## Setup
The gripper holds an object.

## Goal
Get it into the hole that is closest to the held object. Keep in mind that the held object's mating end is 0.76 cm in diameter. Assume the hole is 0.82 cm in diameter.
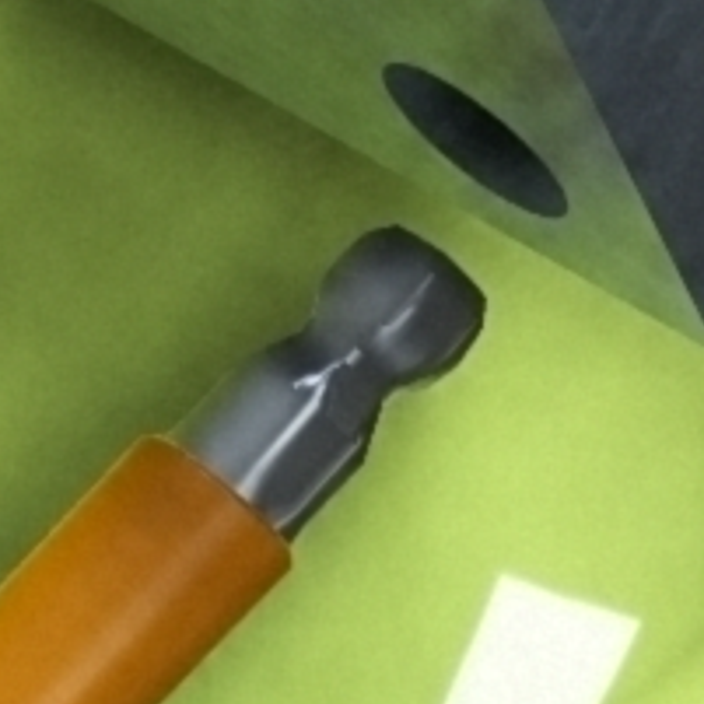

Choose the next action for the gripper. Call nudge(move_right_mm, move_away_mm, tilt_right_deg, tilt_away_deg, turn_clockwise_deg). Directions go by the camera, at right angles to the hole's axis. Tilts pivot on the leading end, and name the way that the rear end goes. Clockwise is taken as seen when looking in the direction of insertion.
nudge(-2.2, -6.9, 1, 0, 0)
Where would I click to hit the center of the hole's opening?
(474, 141)
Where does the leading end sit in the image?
(440, 265)
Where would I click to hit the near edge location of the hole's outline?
(495, 116)
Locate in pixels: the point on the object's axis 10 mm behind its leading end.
(251, 463)
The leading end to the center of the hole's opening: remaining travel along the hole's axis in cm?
0.2 cm
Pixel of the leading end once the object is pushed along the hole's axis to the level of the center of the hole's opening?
(486, 216)
